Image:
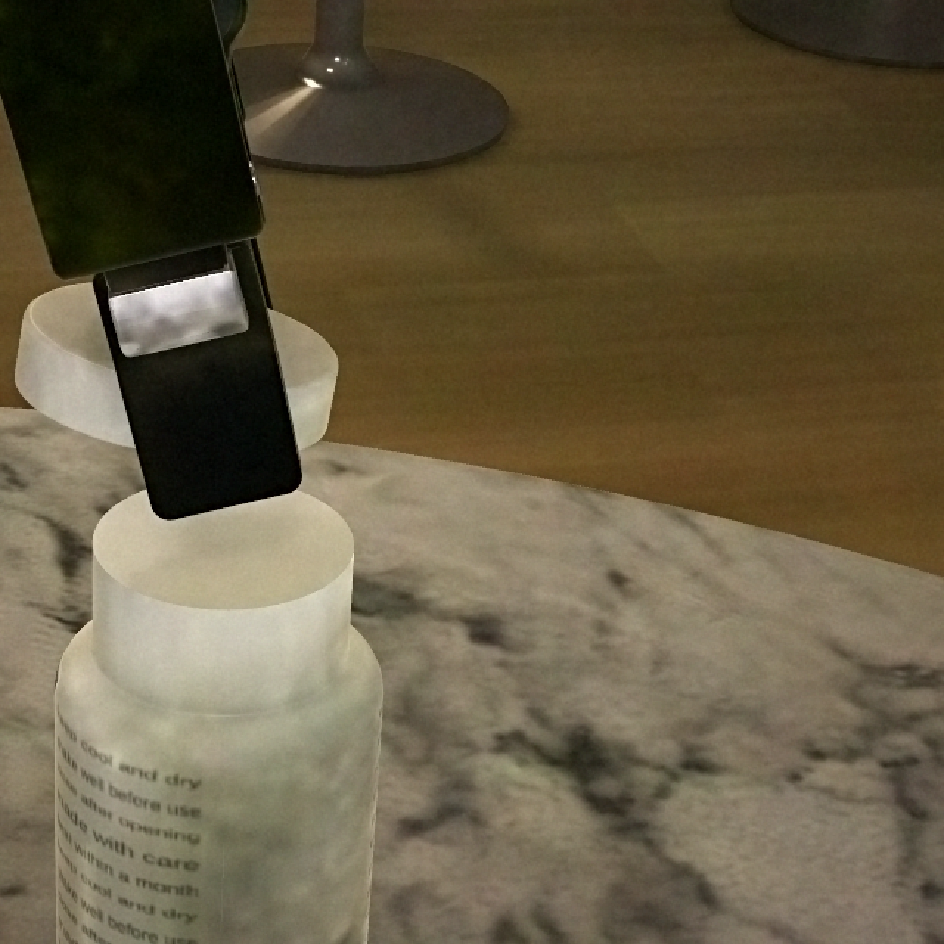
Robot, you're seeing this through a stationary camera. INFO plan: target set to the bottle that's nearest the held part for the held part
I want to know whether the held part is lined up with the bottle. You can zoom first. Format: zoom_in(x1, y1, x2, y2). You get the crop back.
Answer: zoom_in(0, 280, 510, 790)
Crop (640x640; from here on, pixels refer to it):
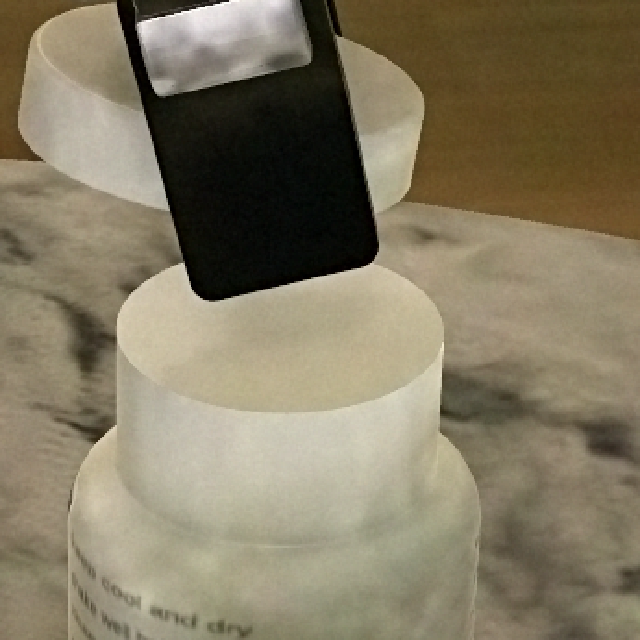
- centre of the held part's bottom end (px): [216, 149]
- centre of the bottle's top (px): [281, 325]
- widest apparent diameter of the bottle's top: 330 px
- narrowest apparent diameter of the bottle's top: 165 px
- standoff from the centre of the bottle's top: 27.8 mm
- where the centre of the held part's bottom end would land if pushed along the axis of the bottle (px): [213, 351]
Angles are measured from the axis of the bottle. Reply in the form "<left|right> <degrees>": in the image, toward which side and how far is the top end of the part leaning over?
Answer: right 7.8
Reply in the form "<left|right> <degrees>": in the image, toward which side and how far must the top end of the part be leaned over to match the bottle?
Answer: left 7.8
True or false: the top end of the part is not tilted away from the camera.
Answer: False
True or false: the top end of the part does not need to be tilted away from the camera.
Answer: True
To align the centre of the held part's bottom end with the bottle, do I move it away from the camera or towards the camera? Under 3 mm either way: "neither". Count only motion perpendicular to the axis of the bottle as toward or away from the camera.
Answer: away
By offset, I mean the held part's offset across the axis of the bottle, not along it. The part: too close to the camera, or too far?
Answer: Too close
